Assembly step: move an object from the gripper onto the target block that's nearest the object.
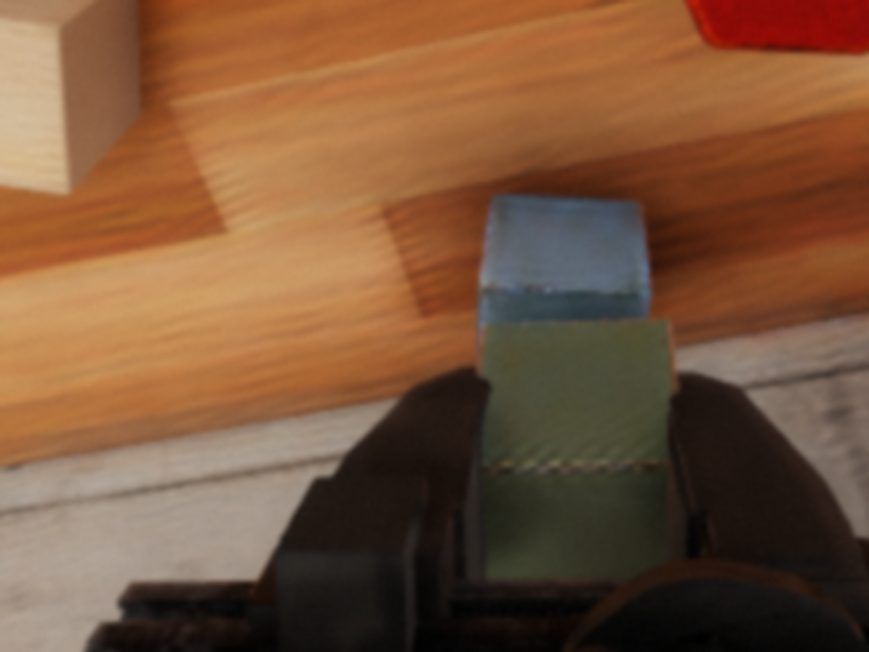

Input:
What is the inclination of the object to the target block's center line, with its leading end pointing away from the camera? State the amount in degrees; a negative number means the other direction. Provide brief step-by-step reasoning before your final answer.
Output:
Leading end at (580, 389)
20 mm back along its center line: (578, 488)
If it were straight, that would be at (580, 488)
The difference has a component of 0.3 px nearer to the camera
At about 4.92 px/mm, that's 0.3 / 4.92 = 0.1 mm
Its back end leans asin(0.1 / 20) = 0° that way
Answer: 0
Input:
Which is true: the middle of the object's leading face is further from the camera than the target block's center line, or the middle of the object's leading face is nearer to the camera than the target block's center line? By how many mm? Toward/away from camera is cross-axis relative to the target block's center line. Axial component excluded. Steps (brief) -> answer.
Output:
Leading end at (580, 389), target block at (560, 357)
Gap along the axis ≈ 9.9 mm
Pushed straight on, it lands at (580, 348)
Its miss has a component of 9.3 px nearer to the camera
Scale that way ≈ 4.46 px/mm
Offset = 9.3 / 4.46 = 2.1 mm
Answer: 2.1 mm nearer
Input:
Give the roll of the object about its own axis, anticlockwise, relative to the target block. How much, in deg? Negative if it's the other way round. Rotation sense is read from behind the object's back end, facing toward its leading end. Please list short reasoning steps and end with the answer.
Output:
Across its leading end, its midline runs from (490, 392) to (671, 387)
Matched to the target block, that would run from (490, 384) to (670, 395)
So it's rolled about 7° anticlockwise
Answer: 7
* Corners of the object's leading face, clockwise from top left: (482, 321), (670, 315), (672, 453), (498, 457)
